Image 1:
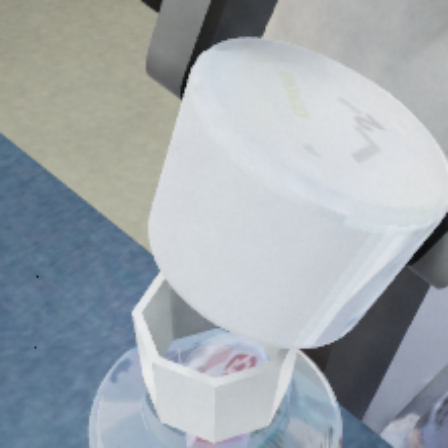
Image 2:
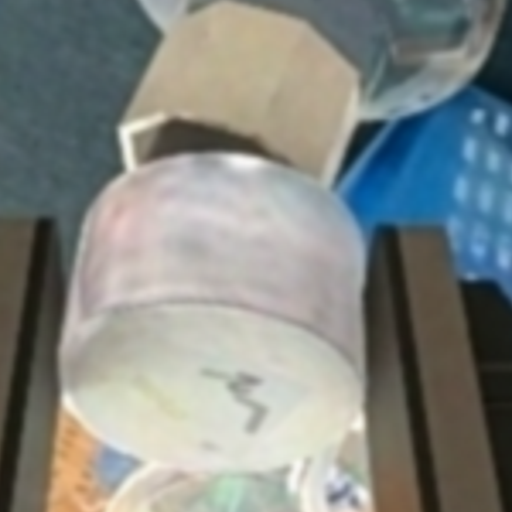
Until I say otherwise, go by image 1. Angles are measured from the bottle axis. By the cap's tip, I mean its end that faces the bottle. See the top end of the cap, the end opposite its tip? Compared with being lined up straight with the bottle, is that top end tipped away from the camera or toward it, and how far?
Away from the camera, 4 degrees.
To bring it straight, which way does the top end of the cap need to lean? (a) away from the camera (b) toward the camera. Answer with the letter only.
b
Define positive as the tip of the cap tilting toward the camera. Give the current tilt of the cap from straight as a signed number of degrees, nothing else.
4
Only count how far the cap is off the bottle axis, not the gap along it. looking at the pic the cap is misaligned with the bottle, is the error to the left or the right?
to the right
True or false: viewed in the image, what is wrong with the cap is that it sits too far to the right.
True
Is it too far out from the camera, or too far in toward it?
Too far out from the camera, 1 mm.
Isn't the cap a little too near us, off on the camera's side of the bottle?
No
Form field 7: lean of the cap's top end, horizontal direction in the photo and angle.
Right, 18°
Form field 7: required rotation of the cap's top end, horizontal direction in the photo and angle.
Left, 18°
